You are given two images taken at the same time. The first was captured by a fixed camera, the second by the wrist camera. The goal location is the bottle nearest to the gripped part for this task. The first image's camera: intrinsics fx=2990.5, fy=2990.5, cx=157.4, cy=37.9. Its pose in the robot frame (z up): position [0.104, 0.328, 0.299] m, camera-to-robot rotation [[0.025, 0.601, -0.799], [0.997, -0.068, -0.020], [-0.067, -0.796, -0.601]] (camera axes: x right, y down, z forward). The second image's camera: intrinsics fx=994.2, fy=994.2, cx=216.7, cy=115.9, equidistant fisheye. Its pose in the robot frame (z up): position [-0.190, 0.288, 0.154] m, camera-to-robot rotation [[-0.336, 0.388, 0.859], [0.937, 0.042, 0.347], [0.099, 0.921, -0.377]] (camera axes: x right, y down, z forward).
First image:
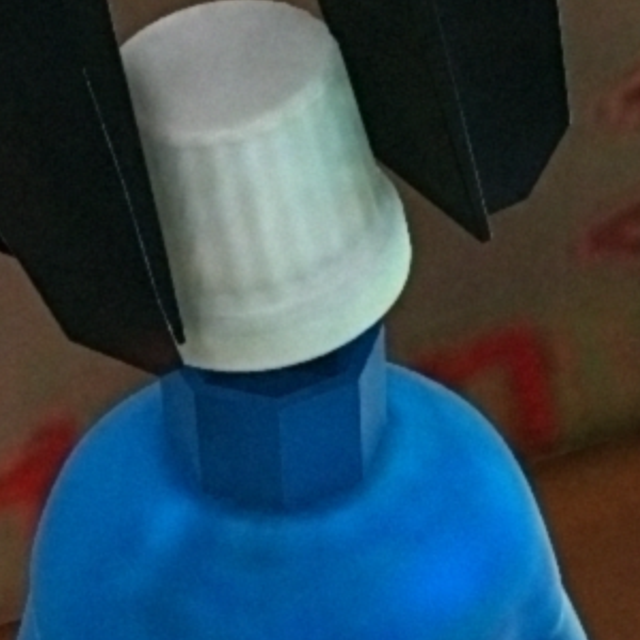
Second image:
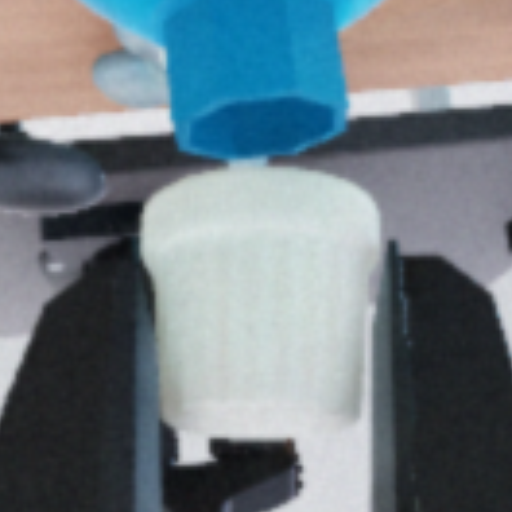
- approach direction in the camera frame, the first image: [0.07, 0.80, 0.60]
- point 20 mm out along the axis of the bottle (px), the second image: [283, 305]
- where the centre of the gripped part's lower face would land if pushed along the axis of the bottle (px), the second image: [251, 138]
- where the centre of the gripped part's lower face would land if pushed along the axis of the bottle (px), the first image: [271, 353]

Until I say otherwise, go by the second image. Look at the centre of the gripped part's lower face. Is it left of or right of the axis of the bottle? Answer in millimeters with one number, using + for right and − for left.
-1.2

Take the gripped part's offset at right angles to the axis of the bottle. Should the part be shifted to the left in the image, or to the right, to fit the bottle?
It should be shifted to the right.
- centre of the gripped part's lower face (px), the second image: [260, 212]
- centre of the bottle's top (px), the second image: [261, 128]

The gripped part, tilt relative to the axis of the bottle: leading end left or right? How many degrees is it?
right, 6°

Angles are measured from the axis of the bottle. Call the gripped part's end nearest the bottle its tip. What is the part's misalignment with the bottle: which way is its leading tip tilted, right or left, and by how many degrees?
Right, 6 degrees

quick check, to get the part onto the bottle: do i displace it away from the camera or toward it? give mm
toward the camera, 2.6 mm

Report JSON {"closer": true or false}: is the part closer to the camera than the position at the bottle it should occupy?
{"closer": false}
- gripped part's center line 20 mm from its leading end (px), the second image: [261, 390]
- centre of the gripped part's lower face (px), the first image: [267, 280]
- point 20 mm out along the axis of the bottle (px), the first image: [260, 161]
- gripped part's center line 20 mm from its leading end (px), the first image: [224, 99]
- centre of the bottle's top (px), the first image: [270, 331]

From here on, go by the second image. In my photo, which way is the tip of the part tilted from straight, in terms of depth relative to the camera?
Away from the camera
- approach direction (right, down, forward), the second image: [-0.10, -0.92, 0.38]

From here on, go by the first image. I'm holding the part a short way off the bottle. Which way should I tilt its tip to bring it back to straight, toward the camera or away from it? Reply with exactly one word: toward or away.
away

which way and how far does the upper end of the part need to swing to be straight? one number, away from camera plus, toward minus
-3°
